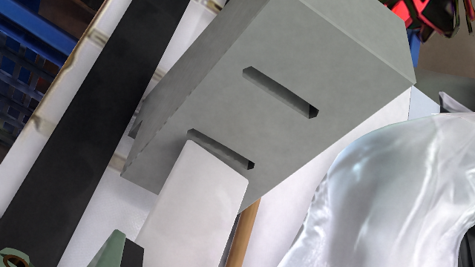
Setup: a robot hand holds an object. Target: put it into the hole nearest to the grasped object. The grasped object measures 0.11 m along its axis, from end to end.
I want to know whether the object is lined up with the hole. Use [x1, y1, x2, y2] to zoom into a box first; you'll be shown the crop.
[100, 47, 320, 267]
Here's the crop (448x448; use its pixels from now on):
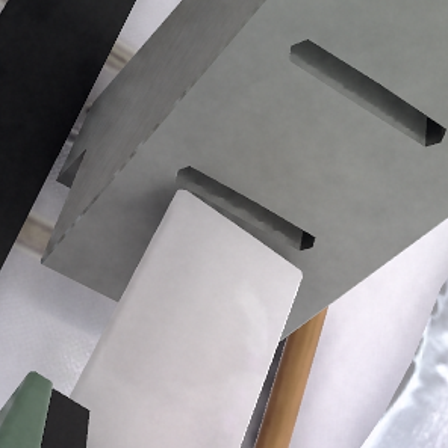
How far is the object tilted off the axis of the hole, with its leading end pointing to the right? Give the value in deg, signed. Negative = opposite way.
8.6
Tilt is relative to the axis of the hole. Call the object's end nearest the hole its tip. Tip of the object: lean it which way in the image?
Left
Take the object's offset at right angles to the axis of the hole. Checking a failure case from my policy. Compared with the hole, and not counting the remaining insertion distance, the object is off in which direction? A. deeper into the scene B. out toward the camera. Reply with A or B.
A
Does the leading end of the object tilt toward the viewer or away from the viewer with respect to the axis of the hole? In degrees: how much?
1.5° toward
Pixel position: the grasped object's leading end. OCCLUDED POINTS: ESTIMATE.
(241, 233)
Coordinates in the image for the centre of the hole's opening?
(246, 209)
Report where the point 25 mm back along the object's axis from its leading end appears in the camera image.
(204, 319)
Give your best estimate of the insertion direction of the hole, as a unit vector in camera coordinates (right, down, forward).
[0.14, -0.71, 0.69]
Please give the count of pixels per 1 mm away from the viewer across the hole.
2.9
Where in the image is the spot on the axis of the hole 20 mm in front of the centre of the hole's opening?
(231, 277)
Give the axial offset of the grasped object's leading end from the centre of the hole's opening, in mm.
5.2
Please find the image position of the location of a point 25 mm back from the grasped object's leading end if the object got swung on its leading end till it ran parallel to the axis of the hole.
(221, 322)
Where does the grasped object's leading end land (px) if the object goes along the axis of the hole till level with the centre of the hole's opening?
(245, 217)
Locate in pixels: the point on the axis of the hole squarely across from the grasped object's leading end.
(243, 226)
